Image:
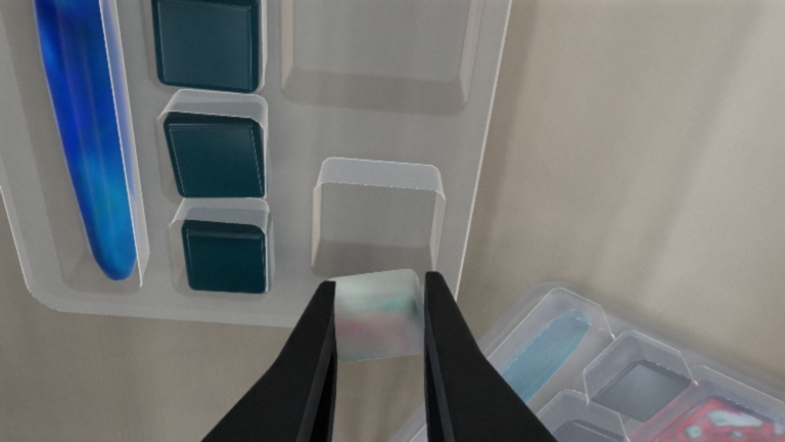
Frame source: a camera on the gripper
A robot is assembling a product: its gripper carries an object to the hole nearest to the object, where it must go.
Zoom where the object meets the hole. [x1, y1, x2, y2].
[230, 70, 530, 370]
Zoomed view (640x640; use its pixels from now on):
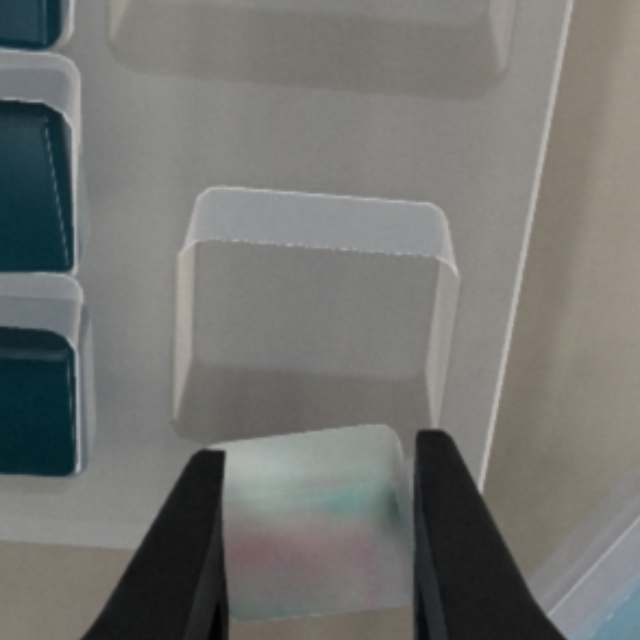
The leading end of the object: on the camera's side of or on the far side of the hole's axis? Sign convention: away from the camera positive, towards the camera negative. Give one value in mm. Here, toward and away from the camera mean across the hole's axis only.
10
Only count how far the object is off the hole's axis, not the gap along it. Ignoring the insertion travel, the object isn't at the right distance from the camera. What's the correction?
Bring it closer to the camera.
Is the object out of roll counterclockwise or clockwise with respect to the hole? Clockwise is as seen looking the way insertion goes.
Counterclockwise
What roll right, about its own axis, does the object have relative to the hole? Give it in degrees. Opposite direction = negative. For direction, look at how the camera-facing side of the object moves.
-15
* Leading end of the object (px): [311, 491]
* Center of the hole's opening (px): [311, 354]
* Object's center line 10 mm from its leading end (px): [309, 560]
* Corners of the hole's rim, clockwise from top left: [177, 238], [465, 261], [432, 459], [170, 440]
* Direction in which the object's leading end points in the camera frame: [0.01, -0.61, 0.79]
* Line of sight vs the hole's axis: 39°
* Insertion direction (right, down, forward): [0.01, -0.61, 0.79]
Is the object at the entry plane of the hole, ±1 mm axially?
No
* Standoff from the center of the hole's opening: 11 mm
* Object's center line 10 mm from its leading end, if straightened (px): [308, 560]
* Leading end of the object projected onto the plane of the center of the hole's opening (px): [314, 424]
